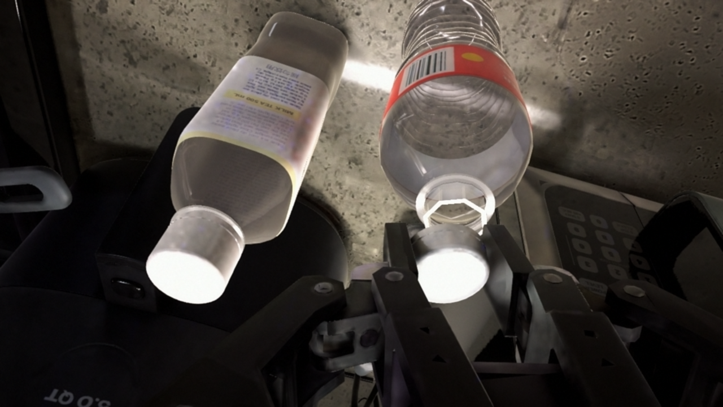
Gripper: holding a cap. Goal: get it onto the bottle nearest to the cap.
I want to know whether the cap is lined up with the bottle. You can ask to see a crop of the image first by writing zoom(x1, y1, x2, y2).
zoom(380, 170, 540, 330)
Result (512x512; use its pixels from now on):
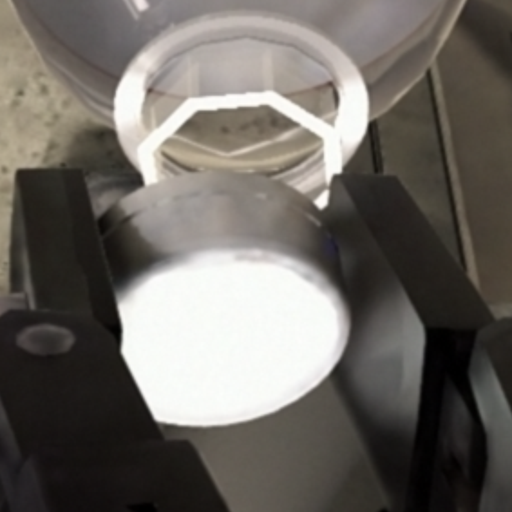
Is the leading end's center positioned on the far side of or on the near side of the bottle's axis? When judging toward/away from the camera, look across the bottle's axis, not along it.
Far side
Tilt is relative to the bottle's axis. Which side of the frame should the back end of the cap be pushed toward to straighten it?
Left
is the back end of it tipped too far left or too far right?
right
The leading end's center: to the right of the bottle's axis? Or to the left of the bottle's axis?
Left
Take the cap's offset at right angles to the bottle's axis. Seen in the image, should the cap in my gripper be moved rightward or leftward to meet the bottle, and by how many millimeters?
Rightward, 4 mm
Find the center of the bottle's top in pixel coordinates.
(241,171)
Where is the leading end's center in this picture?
(202,265)
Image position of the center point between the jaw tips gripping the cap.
(196,250)
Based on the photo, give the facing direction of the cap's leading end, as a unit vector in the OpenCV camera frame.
[-0.01, -0.63, 0.78]
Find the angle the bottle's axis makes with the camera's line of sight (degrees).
42°
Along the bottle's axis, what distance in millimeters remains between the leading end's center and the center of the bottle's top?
11 mm
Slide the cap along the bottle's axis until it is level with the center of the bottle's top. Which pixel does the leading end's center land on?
(202,197)
